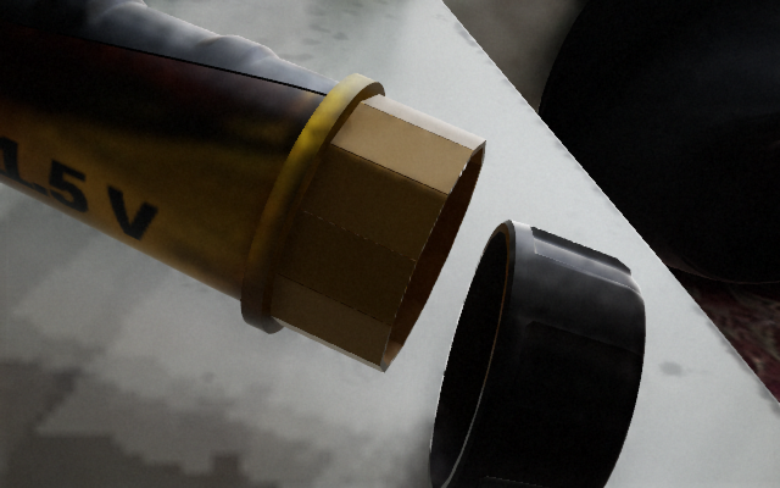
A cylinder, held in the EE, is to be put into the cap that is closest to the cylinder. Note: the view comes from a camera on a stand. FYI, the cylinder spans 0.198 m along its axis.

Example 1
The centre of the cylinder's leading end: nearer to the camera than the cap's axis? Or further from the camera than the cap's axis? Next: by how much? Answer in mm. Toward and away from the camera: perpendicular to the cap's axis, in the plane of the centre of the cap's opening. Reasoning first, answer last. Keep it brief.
Leading end at (435, 257), cap at (466, 358)
Gap along the axis ≈ 10.1 mm
Pushed straight in, it lands at (488, 272)
Its miss has a component of 0.7 px further from the camera
Scale that way ≈ 0.83 px/mm
Offset = 0.7 / 0.83 = 0.8 mm
Final answer: 0.8 mm further

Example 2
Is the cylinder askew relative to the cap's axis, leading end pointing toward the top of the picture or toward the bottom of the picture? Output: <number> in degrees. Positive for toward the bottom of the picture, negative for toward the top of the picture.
9

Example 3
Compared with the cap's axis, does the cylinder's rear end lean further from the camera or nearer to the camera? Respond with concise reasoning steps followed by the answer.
If it were straight, the cylinder would be seen about 84° from end-on
It's seen about 96° from end-on
Its rear end leans 96 - 84 = 12° further from the camera, so its leading end points nearer to the camera
Final answer: Further

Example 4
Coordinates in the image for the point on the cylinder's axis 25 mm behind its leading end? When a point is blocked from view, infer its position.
(311, 203)

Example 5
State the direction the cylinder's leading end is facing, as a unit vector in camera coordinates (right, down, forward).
[0.90, 0.40, -0.15]

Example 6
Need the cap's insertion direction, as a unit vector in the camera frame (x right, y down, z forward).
[0.96, 0.26, 0.05]

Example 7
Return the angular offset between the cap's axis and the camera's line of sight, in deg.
81

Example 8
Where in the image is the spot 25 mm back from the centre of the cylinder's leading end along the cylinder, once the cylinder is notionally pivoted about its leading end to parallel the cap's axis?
(301, 221)
